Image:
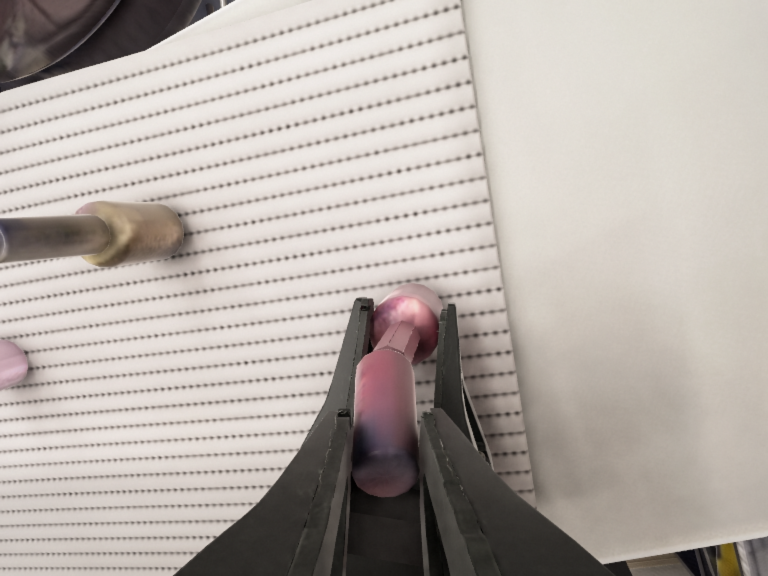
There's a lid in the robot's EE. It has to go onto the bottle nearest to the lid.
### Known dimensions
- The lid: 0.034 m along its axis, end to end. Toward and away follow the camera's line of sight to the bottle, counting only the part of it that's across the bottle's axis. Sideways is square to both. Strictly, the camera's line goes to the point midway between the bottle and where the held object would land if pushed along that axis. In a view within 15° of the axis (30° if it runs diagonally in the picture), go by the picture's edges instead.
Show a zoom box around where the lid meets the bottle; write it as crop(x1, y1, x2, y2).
crop(290, 320, 510, 540)
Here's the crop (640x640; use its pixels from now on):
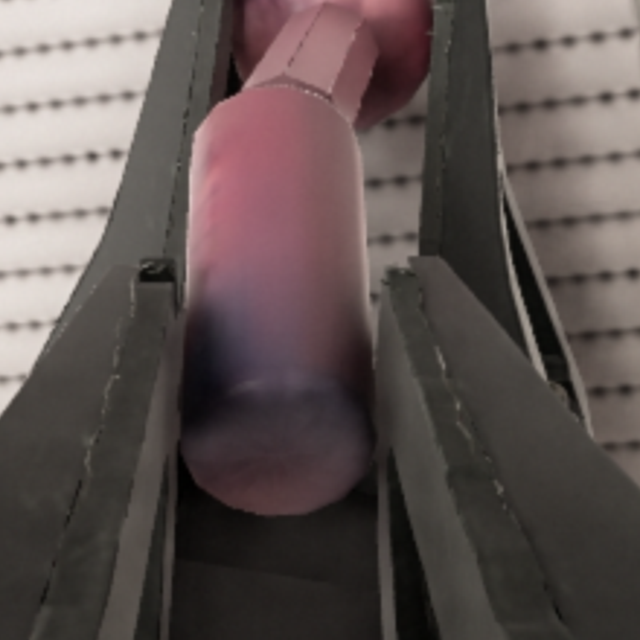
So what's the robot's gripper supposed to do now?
Swing the lid's rear end 16 deg left and 13 deg closer to the camera, pivoting on its leading end. Then slide it straight on.
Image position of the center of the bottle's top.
(286, 135)
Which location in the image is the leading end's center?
(275, 151)
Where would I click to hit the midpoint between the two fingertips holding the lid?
(276, 325)
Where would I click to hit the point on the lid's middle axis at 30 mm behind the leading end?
(278, 413)
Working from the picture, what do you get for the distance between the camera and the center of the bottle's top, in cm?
12.5 cm
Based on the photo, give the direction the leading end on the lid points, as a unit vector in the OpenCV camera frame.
[0.00, -0.47, 0.88]
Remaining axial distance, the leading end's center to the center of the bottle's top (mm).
5.3 mm
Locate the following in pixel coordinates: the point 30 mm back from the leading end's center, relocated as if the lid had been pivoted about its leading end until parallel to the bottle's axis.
(202, 302)
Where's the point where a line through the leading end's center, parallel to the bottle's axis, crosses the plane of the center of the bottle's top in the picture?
(284, 132)
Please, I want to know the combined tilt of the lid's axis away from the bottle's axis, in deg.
21 deg
